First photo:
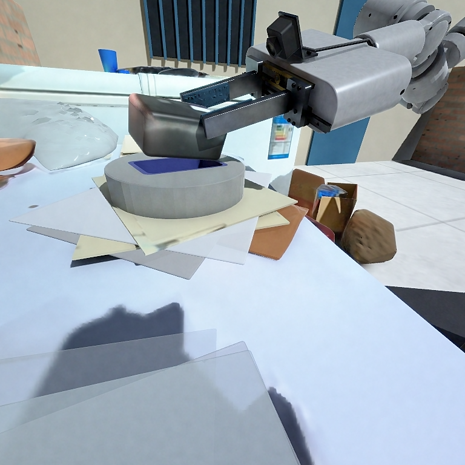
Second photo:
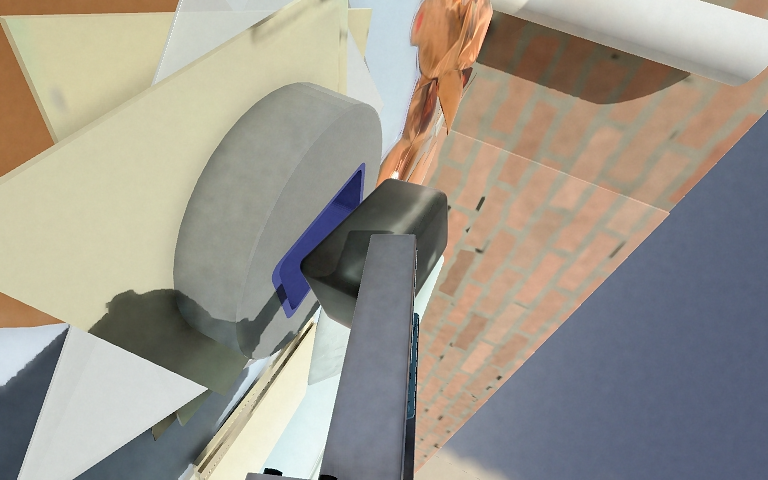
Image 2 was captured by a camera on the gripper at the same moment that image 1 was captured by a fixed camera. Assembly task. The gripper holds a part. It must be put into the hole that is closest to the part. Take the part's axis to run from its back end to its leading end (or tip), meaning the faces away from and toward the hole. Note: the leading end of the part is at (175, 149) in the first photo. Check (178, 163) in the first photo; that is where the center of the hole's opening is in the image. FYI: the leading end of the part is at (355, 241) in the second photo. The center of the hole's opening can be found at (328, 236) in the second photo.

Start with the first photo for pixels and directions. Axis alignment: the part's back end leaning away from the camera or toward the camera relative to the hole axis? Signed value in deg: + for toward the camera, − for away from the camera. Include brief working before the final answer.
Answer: If it were straight, the part would be seen about 79° from end-on
It's seen about 66° from end-on
Its back end leans 79 - 66 = 13° toward the camera, so its leading end points away from the camera
Answer: 13

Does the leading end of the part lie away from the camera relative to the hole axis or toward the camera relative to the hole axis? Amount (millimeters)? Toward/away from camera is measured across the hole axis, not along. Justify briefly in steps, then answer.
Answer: The first photo: leading end at (175, 149), hole at (178, 163)
The second photo: leading end at (355, 241), hole at (328, 236)
Let g be the gap along the axis, d the offset away from the first photo's camera, and s the offset to the right in the first photo
s ≈ -2.0 mm
In the first photo it looks 14.3 mm out along the axis: 0.97 g + 0.25 d = 14.3
In the second photo it looks -3.7 mm across the axis (down is positive): 0.81 d + 0.59 s = -3.7
Solving: g = 15.5 mm, d = -3.1 mm
Answer: toward, 3.1 mm

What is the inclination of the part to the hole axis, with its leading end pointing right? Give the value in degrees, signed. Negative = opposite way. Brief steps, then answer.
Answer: Leading end at (175, 149)
30 mm back along its center line: (180, 119)
If it were straight, that would be at (173, 117)
The difference has a component of 7.1 px right
At about 1.06 px/mm, that's 7.1 / 1.06 = 6.7 mm
Its back end leans asin(6.7 / 30) = 13° that way, so its leading end points left
Answer: -13

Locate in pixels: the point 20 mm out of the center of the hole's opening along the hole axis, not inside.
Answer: (177, 144)

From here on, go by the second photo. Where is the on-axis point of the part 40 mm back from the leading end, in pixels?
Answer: (418, 265)

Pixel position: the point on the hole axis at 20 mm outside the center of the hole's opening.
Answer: (359, 250)

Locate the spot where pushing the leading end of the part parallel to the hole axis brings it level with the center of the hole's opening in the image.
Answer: (330, 230)

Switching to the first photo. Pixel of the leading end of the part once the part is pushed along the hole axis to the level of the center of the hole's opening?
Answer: (177, 164)

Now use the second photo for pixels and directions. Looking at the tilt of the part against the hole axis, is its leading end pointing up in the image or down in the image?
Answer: down

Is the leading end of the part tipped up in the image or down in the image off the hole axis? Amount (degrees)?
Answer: down, 3°
